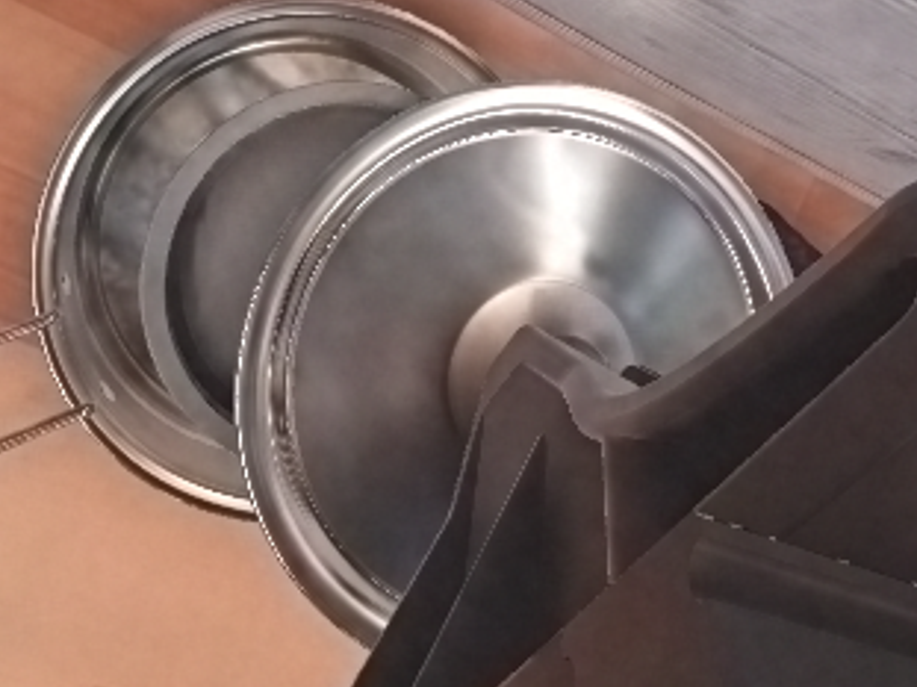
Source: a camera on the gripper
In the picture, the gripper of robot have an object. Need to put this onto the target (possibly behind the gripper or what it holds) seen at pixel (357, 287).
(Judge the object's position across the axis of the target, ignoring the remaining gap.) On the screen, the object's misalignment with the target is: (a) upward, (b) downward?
(b) downward
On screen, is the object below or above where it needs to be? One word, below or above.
below
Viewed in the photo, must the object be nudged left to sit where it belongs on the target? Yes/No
Yes
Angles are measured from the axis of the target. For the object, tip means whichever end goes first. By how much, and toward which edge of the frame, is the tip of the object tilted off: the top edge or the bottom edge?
5° toward the bottom edge
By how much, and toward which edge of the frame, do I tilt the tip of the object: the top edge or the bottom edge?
5° toward the top edge
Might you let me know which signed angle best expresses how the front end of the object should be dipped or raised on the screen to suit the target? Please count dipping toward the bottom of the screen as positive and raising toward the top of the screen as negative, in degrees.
-5°
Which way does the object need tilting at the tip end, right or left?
Left
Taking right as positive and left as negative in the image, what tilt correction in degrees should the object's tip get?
-2°
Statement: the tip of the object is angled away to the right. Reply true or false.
true
